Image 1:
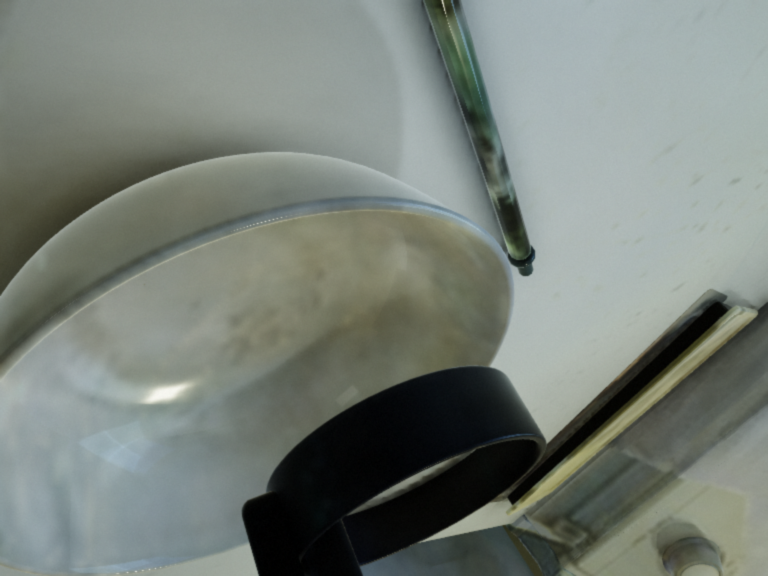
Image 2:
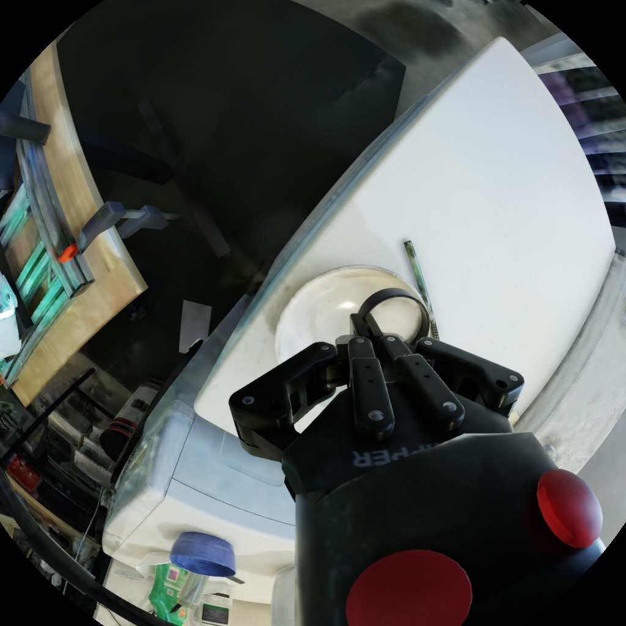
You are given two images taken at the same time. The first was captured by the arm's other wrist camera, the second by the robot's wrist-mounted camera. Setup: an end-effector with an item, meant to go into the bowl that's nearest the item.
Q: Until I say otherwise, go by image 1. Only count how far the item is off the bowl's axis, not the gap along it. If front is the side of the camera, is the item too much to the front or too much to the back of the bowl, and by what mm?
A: Too much to the front, 31.5 mm.
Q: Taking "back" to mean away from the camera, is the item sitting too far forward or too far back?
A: too far forward
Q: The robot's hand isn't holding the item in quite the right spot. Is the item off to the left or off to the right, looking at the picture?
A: It's off to the right.
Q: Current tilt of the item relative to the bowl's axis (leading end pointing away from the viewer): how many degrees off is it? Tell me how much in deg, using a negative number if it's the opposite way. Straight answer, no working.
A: -5
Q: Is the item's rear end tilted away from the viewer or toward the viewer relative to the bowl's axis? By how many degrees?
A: Away, 5 degrees
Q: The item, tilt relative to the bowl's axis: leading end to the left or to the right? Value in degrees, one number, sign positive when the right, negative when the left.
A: 4
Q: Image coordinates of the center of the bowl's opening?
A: [271, 421]
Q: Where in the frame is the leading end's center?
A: [391, 440]
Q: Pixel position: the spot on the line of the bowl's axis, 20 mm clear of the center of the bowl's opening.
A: [304, 489]
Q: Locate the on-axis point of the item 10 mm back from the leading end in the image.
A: [415, 488]
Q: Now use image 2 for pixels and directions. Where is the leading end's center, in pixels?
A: [389, 321]
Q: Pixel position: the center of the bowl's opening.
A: [356, 347]
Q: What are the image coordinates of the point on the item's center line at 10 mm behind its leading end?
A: [394, 327]
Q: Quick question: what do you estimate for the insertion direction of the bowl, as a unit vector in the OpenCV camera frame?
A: [-0.10, -0.31, 0.95]
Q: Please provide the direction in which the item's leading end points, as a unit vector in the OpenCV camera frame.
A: [-0.05, -0.40, 0.91]
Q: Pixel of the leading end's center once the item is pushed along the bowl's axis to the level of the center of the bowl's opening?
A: [374, 307]
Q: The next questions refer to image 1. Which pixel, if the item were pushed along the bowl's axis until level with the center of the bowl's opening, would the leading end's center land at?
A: [317, 315]
